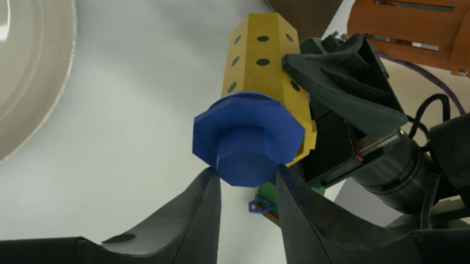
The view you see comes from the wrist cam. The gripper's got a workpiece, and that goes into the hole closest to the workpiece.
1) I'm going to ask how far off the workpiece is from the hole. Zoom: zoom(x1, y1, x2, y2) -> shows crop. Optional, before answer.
zoom(130, 0, 380, 250)
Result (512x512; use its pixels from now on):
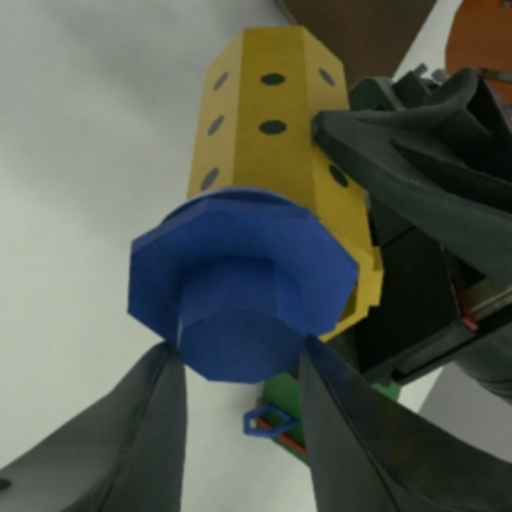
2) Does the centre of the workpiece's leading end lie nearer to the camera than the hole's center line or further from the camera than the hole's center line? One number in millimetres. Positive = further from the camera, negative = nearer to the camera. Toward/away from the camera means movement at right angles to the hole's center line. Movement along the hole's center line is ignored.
-17.5
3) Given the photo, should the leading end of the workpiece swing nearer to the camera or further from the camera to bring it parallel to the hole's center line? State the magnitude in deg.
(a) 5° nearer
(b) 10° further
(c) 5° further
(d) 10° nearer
c
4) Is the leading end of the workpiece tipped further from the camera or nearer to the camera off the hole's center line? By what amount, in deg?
Nearer, 5°
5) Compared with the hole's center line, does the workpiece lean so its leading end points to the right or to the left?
Left
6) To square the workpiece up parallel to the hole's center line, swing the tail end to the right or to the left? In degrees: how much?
Left, 3°
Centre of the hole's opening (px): (274, 290)
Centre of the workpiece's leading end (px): (237, 243)
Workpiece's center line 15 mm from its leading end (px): (239, 295)
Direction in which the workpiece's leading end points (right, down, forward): [0.00, -0.75, 0.67]
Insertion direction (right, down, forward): [0.06, -0.68, 0.73]
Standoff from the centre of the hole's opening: 3.1 mm
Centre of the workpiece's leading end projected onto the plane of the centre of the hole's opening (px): (238, 234)
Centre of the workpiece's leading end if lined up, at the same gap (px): (274, 299)
